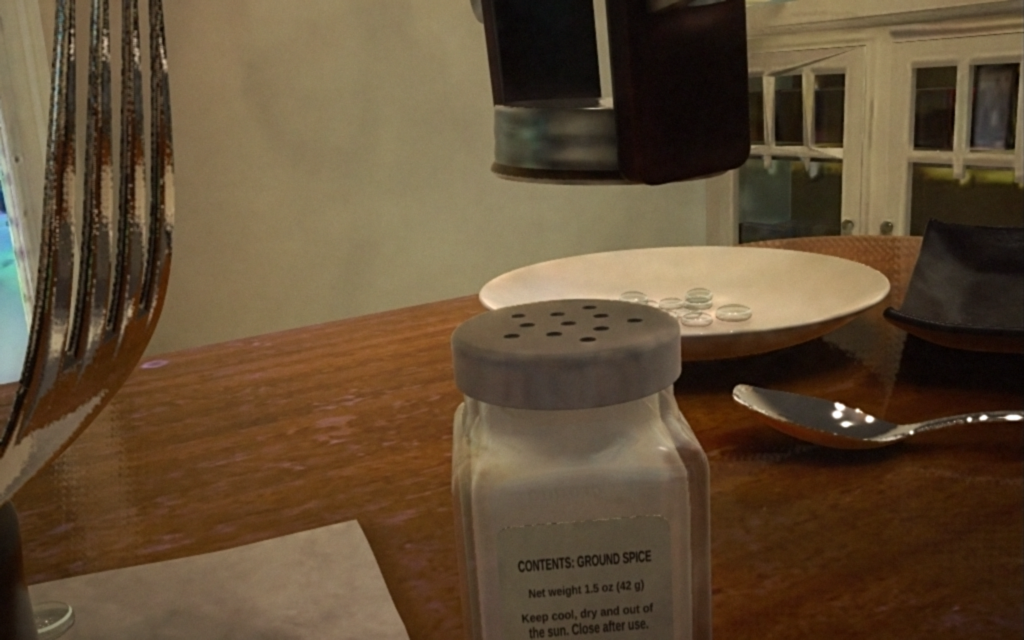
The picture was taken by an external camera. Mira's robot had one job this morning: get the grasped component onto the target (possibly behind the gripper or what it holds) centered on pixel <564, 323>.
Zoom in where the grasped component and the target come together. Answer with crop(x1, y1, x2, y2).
crop(370, 30, 890, 550)
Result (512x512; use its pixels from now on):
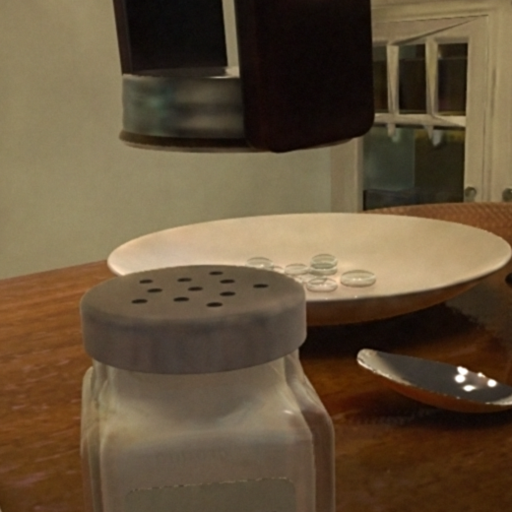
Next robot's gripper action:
Swing the grasped component's upper end 2° left, pivoting on its lower end. Move the grasped component 9 mm left and 16 mm towards the camera. Then push it straight on.
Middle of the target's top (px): (191, 289)
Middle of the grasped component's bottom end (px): (235, 138)
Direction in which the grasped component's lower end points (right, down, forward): [0.02, 0.97, 0.26]
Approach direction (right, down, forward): [0.07, 0.97, 0.25]
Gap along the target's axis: 25 mm
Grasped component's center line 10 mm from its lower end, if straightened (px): (232, 84)
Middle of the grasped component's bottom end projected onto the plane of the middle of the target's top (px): (240, 266)
